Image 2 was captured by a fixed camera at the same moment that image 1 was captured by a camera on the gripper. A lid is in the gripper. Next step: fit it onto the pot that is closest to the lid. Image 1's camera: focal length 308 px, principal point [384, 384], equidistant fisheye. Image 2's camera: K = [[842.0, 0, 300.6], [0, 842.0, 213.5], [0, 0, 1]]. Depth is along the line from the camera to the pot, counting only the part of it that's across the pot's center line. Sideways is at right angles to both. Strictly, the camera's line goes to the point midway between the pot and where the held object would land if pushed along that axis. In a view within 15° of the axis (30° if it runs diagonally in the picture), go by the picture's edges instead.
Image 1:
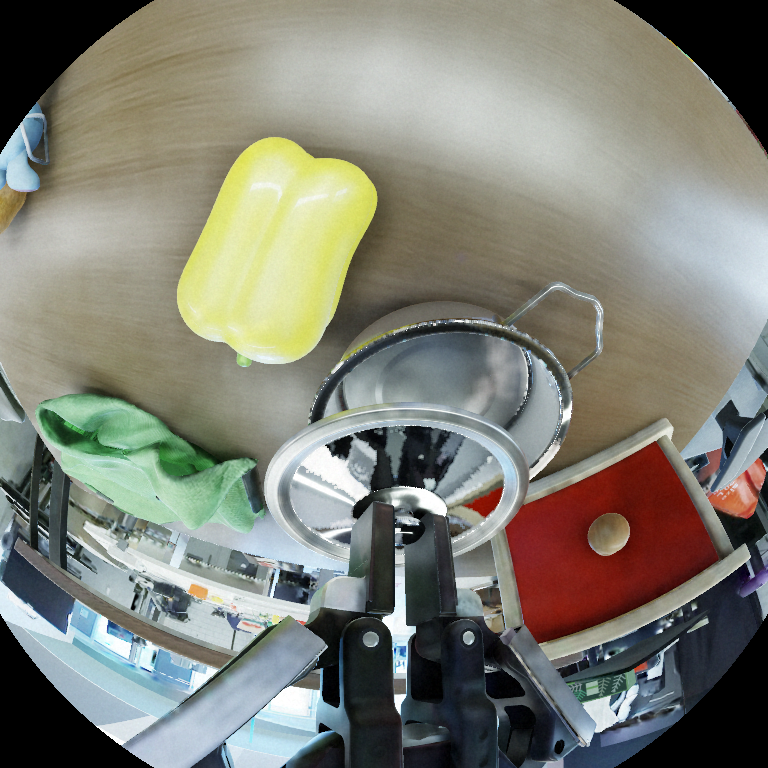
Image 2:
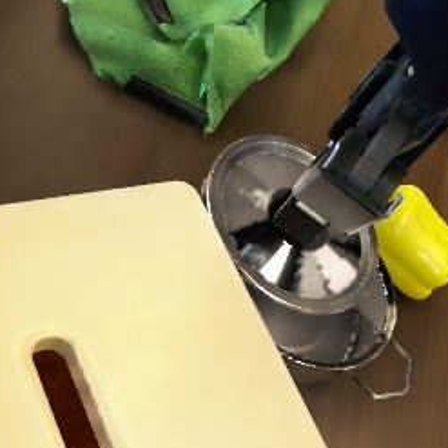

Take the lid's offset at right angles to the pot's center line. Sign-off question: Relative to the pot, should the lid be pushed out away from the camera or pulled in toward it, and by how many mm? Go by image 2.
In toward the camera, 4.9 mm
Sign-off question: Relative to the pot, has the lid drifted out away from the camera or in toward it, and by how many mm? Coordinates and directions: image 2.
Out away from the camera, 4.9 mm
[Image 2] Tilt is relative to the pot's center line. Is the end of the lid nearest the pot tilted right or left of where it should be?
left
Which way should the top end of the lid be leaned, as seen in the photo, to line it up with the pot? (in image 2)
Left
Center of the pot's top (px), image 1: [445, 446]
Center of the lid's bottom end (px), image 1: [398, 506]
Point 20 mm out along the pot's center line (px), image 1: [452, 492]
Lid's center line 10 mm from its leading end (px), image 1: [399, 529]
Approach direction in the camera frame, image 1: [0.03, -0.61, 0.80]
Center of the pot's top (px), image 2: [311, 276]
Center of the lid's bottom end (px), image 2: [294, 223]
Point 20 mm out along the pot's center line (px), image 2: [330, 255]
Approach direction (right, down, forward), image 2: [-0.46, 0.55, 0.70]
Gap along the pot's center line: 15.0 mm
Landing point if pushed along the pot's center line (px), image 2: [280, 239]
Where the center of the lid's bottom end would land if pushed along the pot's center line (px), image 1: [398, 474]
